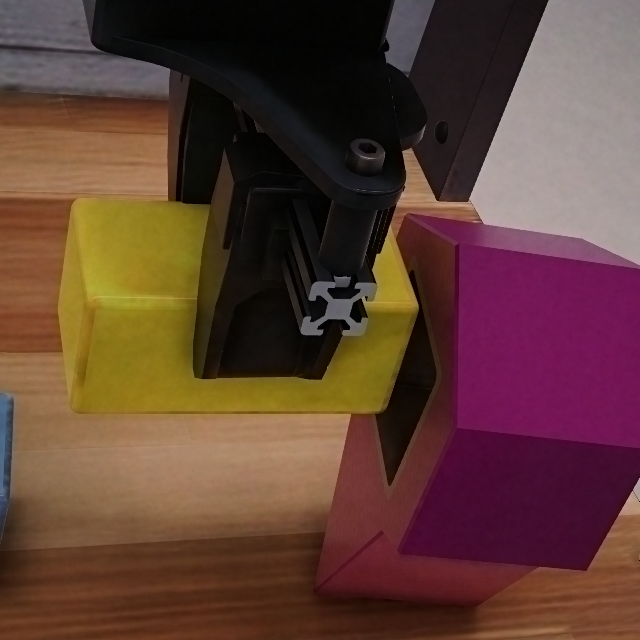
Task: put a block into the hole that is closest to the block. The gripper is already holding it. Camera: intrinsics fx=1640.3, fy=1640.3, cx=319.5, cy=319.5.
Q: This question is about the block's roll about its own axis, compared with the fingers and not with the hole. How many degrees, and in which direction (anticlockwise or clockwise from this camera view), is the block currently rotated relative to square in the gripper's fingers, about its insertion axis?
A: 2.0°, clockwise
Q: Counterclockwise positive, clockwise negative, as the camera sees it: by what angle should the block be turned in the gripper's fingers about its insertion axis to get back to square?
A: 2.0°
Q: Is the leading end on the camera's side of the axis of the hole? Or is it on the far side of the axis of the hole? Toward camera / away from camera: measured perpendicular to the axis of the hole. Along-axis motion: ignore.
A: far side
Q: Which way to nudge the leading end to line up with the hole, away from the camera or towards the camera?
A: towards
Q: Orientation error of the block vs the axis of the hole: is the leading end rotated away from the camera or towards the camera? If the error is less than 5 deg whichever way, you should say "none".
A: none
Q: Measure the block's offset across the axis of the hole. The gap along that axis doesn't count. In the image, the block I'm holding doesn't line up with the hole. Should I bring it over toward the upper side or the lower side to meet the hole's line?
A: lower
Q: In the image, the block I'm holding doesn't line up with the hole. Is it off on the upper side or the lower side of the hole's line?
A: upper
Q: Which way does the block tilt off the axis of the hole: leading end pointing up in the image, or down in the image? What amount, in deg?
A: 6.1 deg up
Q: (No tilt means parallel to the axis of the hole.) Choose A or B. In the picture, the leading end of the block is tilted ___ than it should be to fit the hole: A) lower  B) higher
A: B
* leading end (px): (387, 311)
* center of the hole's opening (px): (400, 377)
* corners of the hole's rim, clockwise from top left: (412, 265), (437, 376), (389, 490), (368, 377)
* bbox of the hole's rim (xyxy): [368, 265, 437, 490]
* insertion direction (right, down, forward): [0.96, 0.12, 0.25]
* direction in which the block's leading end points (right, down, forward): [0.96, 0.01, 0.28]
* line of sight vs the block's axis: 71.3 deg
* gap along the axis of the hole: 3.7 mm
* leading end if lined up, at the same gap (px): (382, 375)
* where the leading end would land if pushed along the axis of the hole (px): (405, 313)
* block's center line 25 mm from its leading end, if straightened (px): (260, 294)
